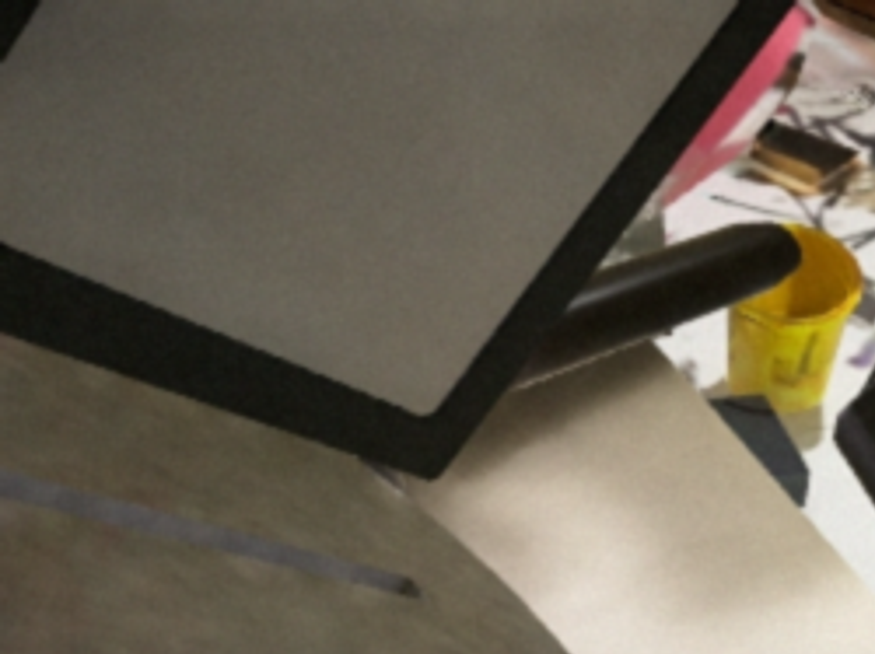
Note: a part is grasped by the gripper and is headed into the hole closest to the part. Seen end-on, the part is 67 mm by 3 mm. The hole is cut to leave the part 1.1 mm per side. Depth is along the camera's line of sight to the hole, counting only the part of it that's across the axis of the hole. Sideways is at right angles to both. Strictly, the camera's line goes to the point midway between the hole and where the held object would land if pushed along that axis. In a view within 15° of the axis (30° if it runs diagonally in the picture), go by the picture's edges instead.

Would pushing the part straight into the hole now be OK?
Not yet. Shift the part 7 mm right and 7 mm away from the camera. Then push it straight in.
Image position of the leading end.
[177, 389]
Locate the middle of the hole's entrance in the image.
[181, 528]
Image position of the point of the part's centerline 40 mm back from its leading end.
[427, 30]
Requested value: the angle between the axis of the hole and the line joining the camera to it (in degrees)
68.2 degrees
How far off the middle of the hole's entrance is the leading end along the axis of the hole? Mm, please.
15 mm
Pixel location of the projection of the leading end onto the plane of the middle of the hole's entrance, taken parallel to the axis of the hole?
[92, 510]
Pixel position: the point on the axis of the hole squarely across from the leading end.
[261, 417]
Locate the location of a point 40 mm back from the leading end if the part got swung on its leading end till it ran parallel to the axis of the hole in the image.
[429, 32]
